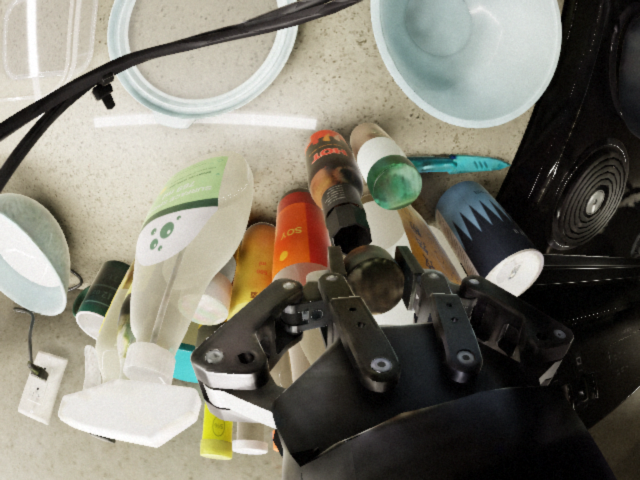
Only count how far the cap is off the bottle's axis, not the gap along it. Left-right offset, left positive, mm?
-4.7 mm

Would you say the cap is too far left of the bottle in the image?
No

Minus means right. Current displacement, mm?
-4.7 mm

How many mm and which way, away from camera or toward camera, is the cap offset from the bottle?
5.7 mm away from the camera.

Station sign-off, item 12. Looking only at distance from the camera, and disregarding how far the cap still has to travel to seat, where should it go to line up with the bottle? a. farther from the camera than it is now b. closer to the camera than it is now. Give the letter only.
b

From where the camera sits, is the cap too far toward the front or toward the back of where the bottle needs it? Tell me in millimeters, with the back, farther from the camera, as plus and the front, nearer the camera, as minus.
+5.7 mm

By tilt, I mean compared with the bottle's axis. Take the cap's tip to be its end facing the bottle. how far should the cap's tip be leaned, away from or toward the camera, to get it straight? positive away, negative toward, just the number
-25°

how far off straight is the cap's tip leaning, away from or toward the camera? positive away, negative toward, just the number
+25°

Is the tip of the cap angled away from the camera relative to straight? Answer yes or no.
yes
